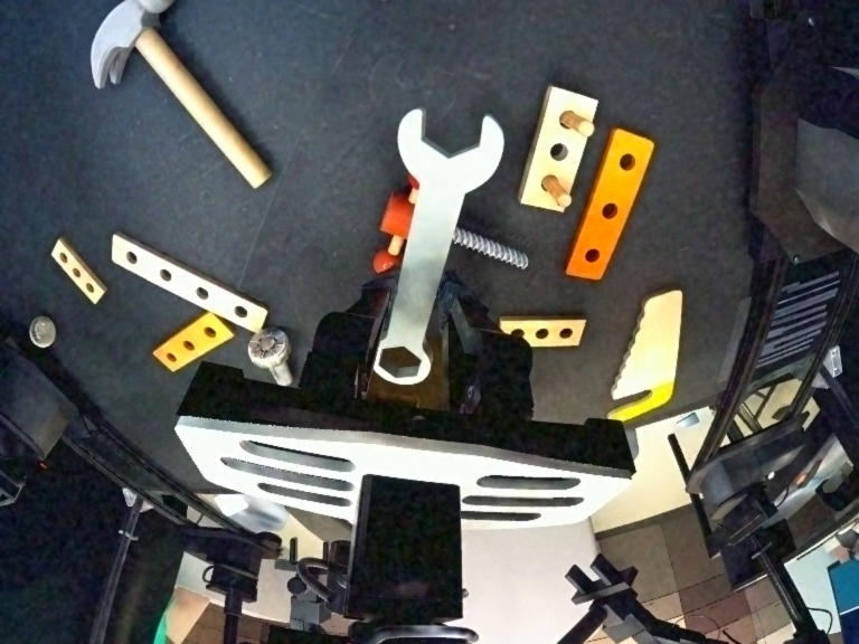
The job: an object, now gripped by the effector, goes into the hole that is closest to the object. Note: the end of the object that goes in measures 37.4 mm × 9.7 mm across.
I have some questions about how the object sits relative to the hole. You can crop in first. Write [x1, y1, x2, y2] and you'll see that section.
[260, 230, 520, 490]
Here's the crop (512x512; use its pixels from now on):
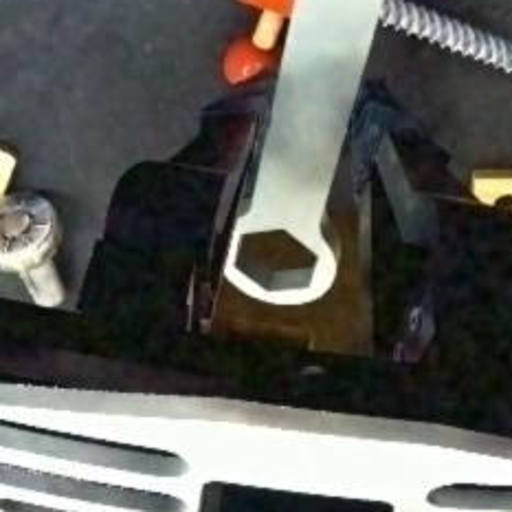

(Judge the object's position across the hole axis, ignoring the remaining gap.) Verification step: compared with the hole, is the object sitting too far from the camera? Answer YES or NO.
YES

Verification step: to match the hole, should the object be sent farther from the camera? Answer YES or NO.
NO

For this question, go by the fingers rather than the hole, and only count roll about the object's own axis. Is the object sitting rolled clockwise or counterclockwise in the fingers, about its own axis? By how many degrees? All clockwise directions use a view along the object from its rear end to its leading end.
Clockwise, 8 deg

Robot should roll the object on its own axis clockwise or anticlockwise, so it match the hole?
anticlockwise

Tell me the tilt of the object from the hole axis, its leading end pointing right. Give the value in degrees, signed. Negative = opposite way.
1

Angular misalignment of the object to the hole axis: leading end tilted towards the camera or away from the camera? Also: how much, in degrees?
0 deg
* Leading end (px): x=268, y=291
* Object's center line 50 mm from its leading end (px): x=296, y=172
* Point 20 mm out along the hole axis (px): x=268, y=295
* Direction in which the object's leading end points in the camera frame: [-0.21, 0.75, 0.62]
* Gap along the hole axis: 19 mm
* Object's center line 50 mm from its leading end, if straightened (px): x=300, y=173
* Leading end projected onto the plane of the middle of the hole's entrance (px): x=259, y=327
